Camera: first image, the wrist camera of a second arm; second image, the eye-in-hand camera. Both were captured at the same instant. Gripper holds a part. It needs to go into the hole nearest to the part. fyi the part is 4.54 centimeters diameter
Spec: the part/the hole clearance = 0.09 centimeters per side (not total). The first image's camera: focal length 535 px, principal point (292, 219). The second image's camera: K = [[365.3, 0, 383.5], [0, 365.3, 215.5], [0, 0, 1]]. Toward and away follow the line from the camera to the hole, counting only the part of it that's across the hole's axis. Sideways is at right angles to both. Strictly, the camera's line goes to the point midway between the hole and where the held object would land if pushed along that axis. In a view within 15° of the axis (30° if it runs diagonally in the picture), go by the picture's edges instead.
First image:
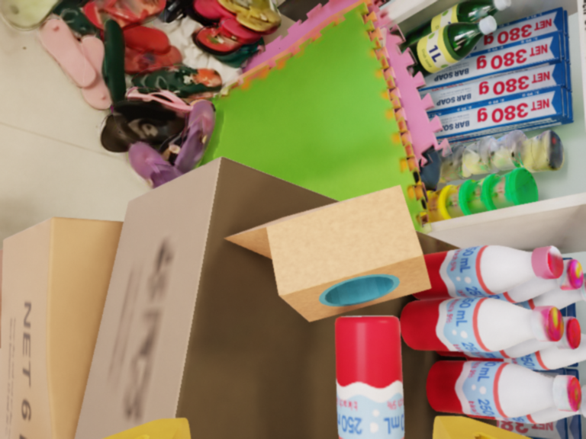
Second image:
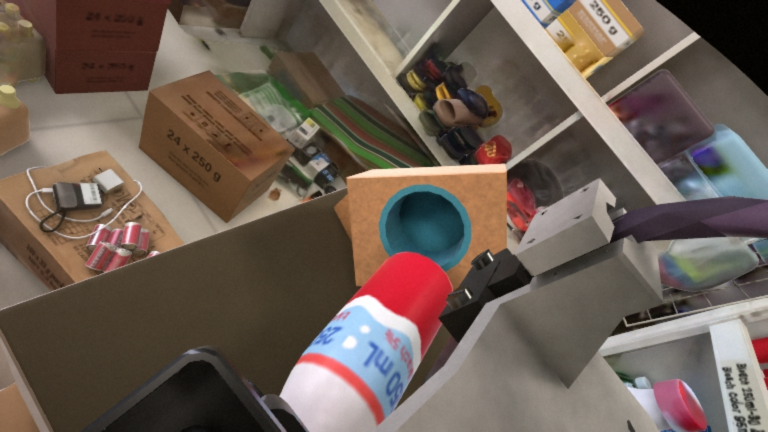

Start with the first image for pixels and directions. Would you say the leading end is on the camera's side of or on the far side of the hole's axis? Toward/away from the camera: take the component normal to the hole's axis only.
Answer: far side
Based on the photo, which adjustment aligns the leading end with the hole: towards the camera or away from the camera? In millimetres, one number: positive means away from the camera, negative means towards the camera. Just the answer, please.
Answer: -28.7
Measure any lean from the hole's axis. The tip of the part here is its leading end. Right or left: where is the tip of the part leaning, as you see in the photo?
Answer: right
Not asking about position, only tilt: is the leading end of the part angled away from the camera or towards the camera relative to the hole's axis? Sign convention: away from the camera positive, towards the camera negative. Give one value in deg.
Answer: -17
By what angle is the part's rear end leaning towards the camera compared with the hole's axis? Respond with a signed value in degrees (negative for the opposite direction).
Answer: -17
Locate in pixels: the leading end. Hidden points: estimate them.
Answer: (366, 316)
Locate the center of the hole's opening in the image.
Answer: (359, 291)
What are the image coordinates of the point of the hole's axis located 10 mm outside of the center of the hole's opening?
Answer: (362, 305)
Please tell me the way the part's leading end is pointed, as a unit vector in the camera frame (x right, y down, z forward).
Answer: [-0.01, -0.99, 0.16]
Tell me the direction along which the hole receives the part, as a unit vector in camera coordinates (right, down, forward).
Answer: [-0.18, -0.87, 0.46]
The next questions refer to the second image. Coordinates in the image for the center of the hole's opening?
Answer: (423, 230)
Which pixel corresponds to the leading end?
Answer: (418, 282)
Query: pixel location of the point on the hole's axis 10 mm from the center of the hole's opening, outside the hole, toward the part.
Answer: (420, 235)
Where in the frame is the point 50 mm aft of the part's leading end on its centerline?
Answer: (375, 342)
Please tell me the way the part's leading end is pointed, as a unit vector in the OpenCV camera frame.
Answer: [0.49, -0.45, 0.74]
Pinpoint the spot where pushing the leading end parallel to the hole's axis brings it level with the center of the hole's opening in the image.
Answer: (421, 276)
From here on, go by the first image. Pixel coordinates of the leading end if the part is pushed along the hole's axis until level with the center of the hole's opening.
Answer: (363, 303)
